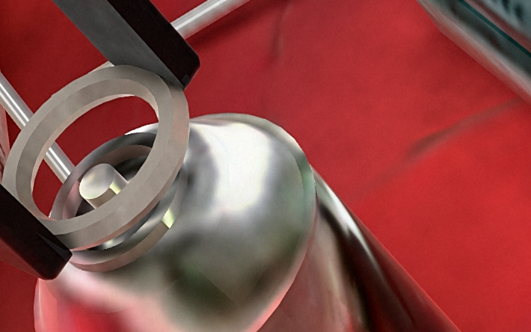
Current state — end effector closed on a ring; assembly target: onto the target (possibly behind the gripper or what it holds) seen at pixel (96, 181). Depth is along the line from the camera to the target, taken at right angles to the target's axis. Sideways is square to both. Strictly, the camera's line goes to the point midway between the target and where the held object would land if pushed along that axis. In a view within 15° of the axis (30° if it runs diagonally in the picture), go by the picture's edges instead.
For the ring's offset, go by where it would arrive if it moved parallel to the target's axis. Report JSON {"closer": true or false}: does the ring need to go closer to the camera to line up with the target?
{"closer": false}

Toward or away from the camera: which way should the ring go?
Away from the camera

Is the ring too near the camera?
Yes

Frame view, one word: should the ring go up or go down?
down
